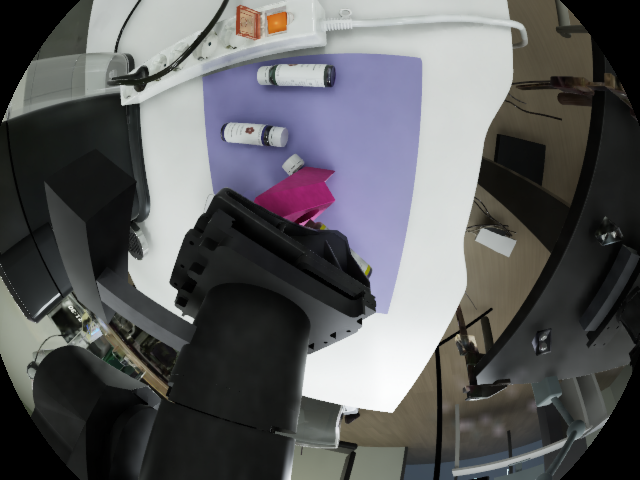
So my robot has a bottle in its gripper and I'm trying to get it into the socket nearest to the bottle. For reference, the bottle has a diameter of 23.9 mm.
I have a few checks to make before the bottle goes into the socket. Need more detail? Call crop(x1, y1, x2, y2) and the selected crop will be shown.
crop(250, 190, 350, 290)
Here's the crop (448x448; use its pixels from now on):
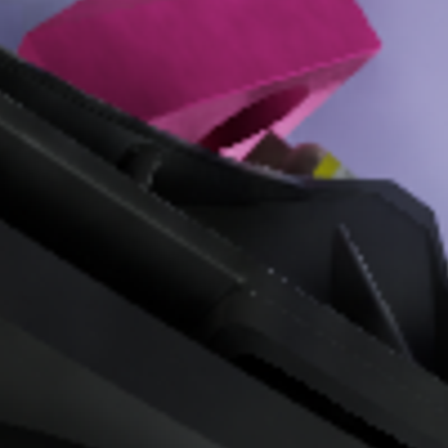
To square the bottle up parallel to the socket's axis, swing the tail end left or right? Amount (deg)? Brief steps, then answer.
Leading end at (242, 159)
10 mm back along its center line: (282, 195)
If it were straight, that would be at (267, 206)
The difference has a component of 17.9 px right
At about 5.36 px/mm, that's 17.9 / 5.36 = 3.3 mm
Its tail end leans asin(3.3 / 10) = 19° that way, so its leading end points left
Answer: Left, 19°
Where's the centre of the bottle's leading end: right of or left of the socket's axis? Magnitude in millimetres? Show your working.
Leading end at (242, 159), socket at (252, 121)
Gap along the axis ≈ 6.9 mm
Pushed straight in, it lands at (224, 128)
Its miss has a component of 27.5 px left
Scale that way ≈ 5.23 px/mm
Offset = 27.5 / 5.23 = 5.3 mm
Answer: Left, 5.3 mm
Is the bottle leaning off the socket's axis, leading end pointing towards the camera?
Yes
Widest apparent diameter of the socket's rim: 132 px
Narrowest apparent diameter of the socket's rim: 30 px
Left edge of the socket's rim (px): (194, 153)
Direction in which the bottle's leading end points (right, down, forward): [-0.75, -0.66, -0.11]
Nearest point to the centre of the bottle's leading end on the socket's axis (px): (269, 151)
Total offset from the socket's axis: 8.1 mm
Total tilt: 23°
